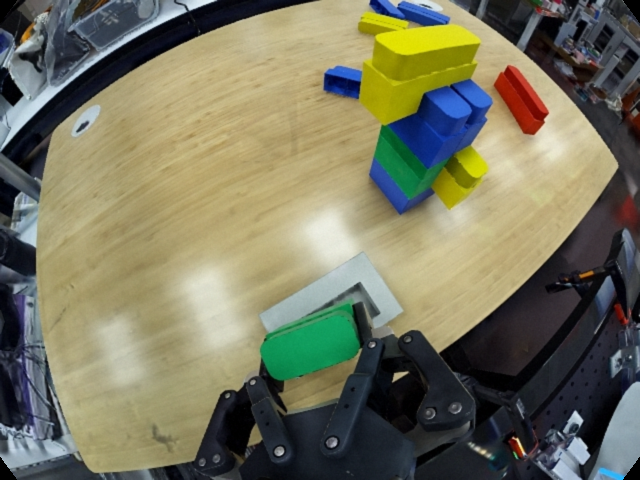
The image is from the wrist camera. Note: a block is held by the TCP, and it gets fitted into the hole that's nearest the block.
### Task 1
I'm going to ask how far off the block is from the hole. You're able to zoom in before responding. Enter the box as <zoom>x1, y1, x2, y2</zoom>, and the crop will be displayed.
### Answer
<zoom>220, 230, 430, 440</zoom>
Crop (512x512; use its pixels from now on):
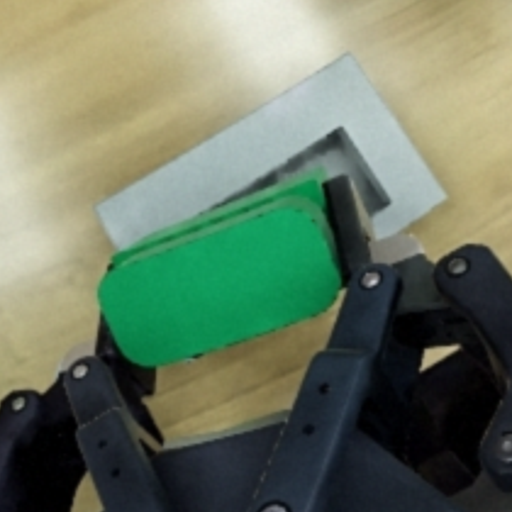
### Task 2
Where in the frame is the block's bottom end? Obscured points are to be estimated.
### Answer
x=252, y=244
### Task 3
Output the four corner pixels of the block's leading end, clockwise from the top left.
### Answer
x=150, y=233, x=322, y=164, x=360, y=251, x=185, y=315
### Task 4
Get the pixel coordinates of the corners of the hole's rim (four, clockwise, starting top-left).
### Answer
x=186, y=220, x=341, y=124, x=392, y=202, x=237, y=301
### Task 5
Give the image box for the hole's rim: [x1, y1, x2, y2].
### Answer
[186, 124, 392, 301]
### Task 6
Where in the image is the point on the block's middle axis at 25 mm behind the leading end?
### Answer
x=238, y=261
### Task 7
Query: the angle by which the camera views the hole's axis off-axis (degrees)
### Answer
4
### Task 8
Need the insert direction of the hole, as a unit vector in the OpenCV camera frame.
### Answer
[0.02, 0.32, 0.95]
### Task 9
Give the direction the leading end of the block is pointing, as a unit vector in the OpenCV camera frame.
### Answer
[0.17, 0.12, 0.98]
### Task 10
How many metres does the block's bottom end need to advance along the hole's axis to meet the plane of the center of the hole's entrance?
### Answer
Can't tell exactly when looking along the axis: probably 0.0060 to 0.0310 m. A look from the side would help.
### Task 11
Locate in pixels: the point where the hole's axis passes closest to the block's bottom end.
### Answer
x=293, y=211
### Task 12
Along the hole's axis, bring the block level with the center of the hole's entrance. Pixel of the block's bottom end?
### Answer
x=252, y=243
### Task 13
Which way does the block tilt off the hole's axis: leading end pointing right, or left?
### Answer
right
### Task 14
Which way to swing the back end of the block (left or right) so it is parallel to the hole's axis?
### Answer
right
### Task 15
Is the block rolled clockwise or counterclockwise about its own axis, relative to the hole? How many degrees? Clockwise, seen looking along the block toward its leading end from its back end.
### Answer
10 deg clockwise
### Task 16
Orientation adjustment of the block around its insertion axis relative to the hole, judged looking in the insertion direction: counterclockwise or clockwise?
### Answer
counterclockwise
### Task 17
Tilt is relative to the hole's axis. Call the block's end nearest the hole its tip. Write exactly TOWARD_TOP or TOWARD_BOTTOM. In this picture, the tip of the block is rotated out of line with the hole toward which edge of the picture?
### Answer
TOWARD_TOP
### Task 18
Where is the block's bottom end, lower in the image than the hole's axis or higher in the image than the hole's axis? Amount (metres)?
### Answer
0.0108 m lower
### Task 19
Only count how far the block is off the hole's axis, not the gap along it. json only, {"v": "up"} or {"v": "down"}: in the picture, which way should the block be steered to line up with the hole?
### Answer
{"v": "up"}
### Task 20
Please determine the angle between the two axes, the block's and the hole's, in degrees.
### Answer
14
